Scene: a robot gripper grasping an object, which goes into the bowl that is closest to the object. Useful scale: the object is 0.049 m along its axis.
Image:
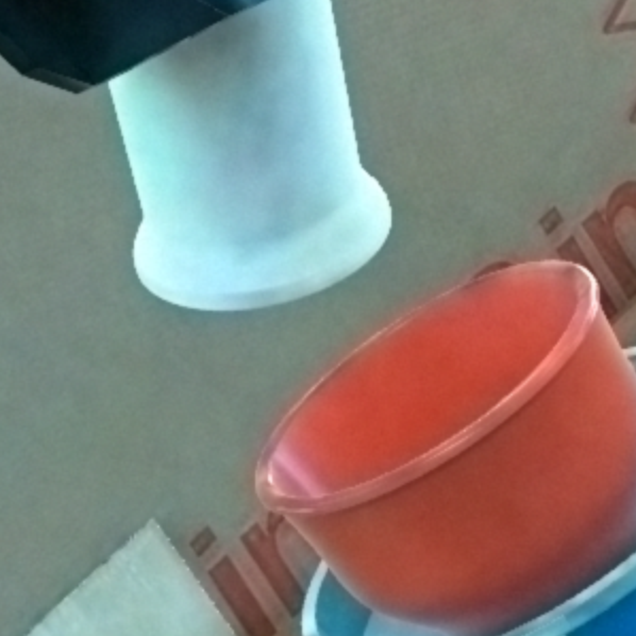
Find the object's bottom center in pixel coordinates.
x=262, y=239
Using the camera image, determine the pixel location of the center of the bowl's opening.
x=416, y=378
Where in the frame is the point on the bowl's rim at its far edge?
x=383, y=333
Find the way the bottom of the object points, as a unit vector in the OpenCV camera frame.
[0.23, 0.81, 0.54]
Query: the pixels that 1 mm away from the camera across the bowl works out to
2.8
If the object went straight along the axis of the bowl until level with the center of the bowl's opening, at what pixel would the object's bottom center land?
x=387, y=418
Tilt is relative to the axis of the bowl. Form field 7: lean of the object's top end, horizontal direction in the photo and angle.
Right, 19°
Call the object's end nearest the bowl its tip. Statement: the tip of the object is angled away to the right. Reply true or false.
false
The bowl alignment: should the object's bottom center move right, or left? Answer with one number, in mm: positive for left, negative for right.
-5.5
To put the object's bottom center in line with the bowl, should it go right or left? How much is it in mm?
5.5 mm right
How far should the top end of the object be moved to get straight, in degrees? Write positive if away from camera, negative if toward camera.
+18°
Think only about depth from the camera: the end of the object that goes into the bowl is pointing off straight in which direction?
Away from the camera
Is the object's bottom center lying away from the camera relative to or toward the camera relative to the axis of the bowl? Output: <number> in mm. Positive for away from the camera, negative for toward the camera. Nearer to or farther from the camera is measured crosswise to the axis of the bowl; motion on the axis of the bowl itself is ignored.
-5.8
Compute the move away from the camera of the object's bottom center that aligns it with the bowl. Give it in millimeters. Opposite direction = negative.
+5.8
